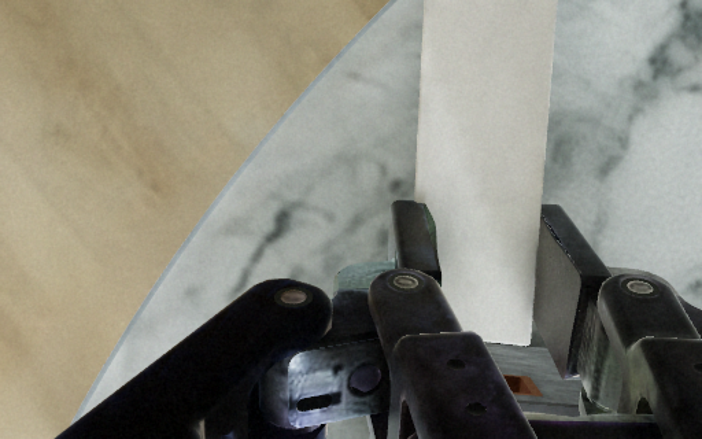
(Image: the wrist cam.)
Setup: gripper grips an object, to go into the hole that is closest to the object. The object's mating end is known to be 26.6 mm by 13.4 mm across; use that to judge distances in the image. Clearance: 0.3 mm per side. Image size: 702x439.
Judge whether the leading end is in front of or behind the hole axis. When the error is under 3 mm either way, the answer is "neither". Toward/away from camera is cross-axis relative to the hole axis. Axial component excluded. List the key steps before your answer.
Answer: Leading end at (469, 331), hole at (468, 380)
Gap along the axis ≈ 13.1 mm
Pushed straight in, it lands at (465, 388)
Its miss has a component of 8.3 px toward the viewer
Scale that way ≈ 1.18 px/mm
Offset = 8.3 / 1.18 = 7.0 mm
Answer: In front
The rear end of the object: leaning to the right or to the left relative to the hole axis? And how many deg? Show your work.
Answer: Leading end at (469, 331)
50 mm back along its center line: (484, 107)
If it were straight, that would be at (488, 108)
The difference has a component of 4.0 px to the left
At about 4.66 px/mm, that's 4.0 / 4.66 = 0.9 mm
Its rear end leans asin(0.9 / 50) = 1° that way, so its leading end points to the right
Answer: 1° left
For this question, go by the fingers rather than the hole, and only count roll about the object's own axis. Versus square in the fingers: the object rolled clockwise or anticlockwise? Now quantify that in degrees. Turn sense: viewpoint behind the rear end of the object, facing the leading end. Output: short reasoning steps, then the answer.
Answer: Across its leading end, its midline runs from (411, 325) to (530, 337)
Square in the fingers, that would run from (411, 330) to (528, 333)
So it's rolled about 15° clockwise
Answer: 15° clockwise
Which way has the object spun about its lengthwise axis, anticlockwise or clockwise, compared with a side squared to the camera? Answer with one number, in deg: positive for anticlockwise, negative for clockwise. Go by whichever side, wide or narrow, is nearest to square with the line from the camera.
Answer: -3
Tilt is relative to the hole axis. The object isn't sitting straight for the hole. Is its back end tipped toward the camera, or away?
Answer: Toward
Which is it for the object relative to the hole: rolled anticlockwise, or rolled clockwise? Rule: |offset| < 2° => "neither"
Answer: Clockwise
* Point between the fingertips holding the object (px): (474, 242)
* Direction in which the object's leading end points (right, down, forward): [-0.04, 0.98, 0.17]
